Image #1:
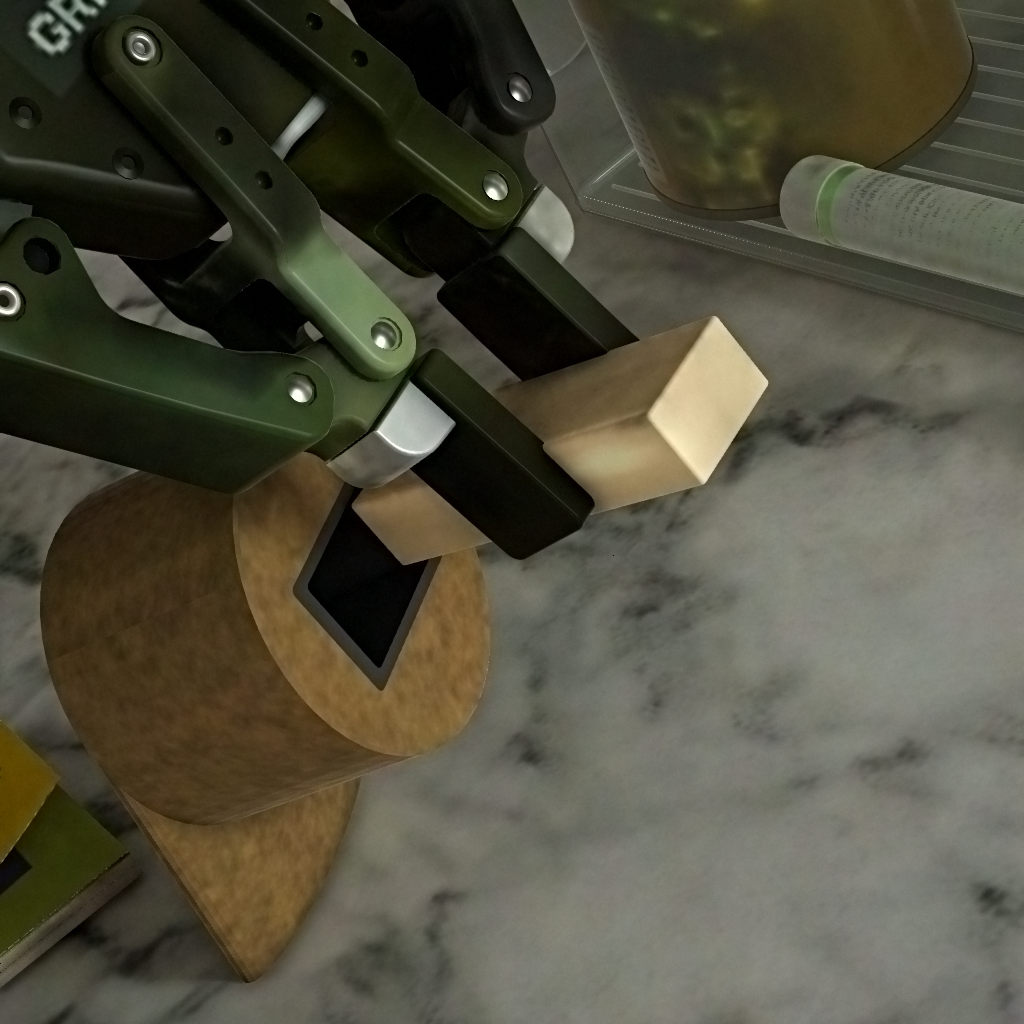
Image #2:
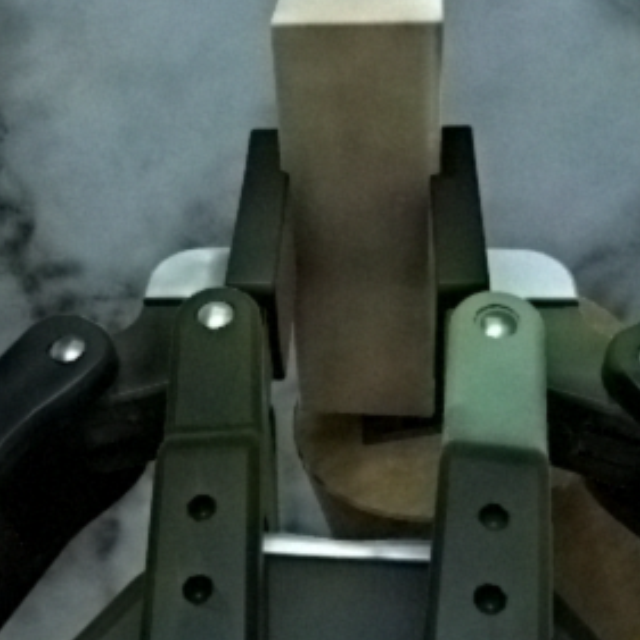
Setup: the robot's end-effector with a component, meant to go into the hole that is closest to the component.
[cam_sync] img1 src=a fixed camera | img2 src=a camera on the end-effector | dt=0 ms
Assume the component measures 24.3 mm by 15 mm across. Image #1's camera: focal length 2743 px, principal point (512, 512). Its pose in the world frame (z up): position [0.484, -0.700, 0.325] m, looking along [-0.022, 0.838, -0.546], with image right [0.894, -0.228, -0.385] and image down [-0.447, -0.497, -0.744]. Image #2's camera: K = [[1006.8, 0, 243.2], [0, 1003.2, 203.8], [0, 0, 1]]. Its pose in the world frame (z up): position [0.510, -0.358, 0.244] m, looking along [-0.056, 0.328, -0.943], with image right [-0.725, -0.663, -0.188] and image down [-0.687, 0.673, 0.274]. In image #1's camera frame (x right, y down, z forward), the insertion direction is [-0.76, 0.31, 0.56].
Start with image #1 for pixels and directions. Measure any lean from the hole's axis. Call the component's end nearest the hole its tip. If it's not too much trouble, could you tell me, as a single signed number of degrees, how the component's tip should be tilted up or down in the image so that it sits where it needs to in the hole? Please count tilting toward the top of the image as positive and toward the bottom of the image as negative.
-4°

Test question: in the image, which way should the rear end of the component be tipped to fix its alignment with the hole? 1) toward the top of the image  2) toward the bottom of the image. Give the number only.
1

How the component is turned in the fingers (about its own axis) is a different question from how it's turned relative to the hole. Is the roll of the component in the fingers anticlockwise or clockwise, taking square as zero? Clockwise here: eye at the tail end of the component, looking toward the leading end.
Clockwise

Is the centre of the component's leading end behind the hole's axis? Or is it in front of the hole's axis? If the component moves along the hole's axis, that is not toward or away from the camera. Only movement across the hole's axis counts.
Behind

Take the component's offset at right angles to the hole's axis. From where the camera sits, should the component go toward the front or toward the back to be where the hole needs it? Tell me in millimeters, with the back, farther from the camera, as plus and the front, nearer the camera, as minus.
-12.3 mm

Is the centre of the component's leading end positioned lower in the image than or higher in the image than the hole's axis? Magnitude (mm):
Higher, 10.6 mm

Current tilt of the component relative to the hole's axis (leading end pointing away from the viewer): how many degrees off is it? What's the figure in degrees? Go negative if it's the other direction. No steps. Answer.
15

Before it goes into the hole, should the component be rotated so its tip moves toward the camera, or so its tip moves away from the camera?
It should be rotated so its tip moves toward the camera.

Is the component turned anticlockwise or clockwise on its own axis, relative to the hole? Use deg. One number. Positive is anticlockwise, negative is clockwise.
-2

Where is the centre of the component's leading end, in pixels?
(409, 490)

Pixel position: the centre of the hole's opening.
(370, 572)

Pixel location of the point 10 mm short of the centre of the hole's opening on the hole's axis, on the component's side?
(412, 554)

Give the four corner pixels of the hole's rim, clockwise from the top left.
(360, 476), (429, 557), (379, 670), (306, 588)

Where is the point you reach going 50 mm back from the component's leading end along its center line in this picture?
(596, 433)

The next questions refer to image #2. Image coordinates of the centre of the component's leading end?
(367, 387)

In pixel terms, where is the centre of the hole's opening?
(458, 383)

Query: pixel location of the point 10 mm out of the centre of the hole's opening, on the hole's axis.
(445, 342)

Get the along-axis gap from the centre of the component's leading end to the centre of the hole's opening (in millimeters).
5.8 mm

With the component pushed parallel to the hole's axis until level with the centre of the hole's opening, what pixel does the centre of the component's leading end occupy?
(376, 409)

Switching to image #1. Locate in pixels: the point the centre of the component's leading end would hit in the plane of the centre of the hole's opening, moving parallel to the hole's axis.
(385, 500)
